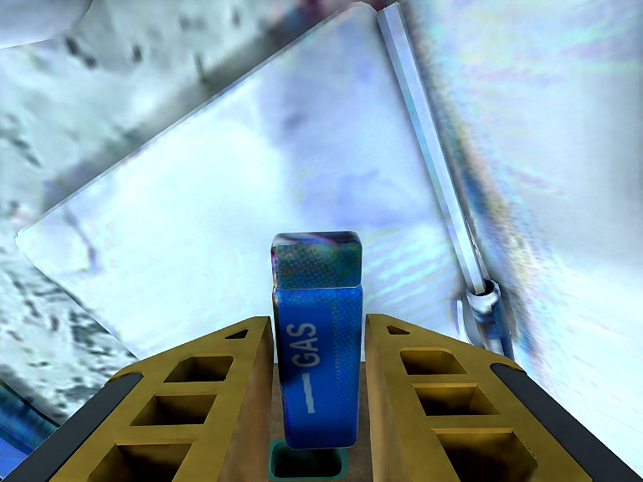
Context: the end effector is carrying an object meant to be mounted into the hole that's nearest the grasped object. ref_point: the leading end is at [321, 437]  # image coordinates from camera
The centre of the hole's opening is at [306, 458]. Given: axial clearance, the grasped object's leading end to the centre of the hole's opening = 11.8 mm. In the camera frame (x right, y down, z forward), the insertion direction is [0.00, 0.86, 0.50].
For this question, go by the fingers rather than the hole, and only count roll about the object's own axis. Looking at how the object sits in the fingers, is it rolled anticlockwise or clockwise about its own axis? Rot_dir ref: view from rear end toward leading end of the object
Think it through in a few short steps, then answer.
Across its leading end, its midline runs from [287, 438] to [354, 435]
Square in the fingers, that would run from [287, 437] to [355, 436]
So it's rolled about 2° anticlockwise
So: anticlockwise

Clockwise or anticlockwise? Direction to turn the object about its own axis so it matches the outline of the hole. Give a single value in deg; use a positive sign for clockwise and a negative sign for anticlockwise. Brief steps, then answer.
Across its leading end, its midline runs from [287, 438] to [354, 435]
Matched to the hole, that would run from [287, 438] to [355, 436]
So it's rolled about 1° anticlockwise
So: 1

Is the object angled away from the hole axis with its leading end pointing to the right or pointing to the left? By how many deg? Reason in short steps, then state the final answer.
Leading end at [321, 437]
50 mm back along its center line: [317, 299]
If it were straight, that would be at [321, 312]
The difference has a component of 2.9 px to the left
At about 4.19 px/mm, that's 2.9 / 4.19 = 0.7 mm
Its rear end leans asin(0.7 / 50) = 1° that way, so its leading end points to the right
So: right, 1°

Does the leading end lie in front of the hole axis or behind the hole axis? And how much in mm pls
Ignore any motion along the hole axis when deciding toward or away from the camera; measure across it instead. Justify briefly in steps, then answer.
Leading end at [321, 437], hole at [306, 458]
Gap along the axis ≈ 11.8 mm
Pushed straight in, it lands at [321, 458]
Its miss has a component of 0.8 px toward the viewer
Scale that way ≈ 3.24 px/mm
Offset = 0.8 / 3.24 = 0.2 mm
So: in front, 0.2 mm

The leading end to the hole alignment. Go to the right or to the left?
left

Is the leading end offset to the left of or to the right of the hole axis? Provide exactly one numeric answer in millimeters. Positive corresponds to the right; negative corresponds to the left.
4.7
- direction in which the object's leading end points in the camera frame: [0.02, 0.91, 0.41]
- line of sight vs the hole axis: 28°
